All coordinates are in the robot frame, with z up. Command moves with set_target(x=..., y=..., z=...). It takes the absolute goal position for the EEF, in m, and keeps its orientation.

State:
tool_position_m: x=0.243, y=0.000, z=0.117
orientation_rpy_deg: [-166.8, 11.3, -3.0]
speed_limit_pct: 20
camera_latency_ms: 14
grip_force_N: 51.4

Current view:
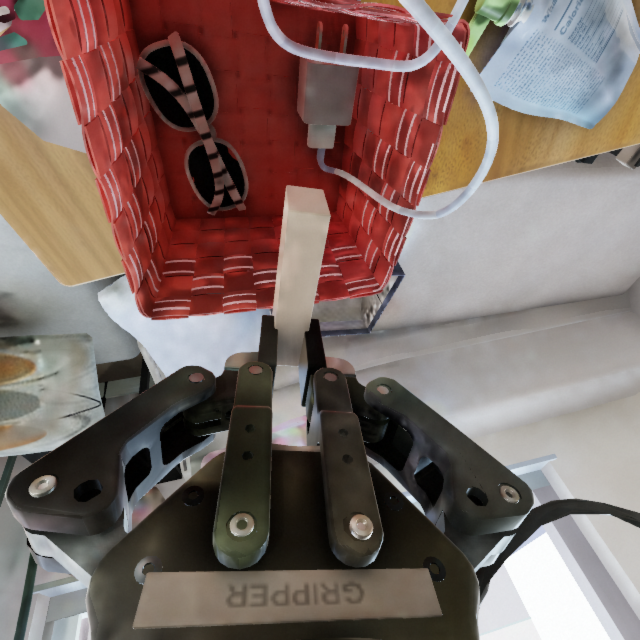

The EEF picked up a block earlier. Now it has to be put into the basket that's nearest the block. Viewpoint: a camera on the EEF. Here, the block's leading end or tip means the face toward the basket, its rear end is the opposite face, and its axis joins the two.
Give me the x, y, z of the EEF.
x=0.243, y=0.000, z=0.117
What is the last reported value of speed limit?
20%
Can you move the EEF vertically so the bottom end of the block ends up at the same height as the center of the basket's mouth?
set_target(x=0.243, y=0.000, z=0.098)
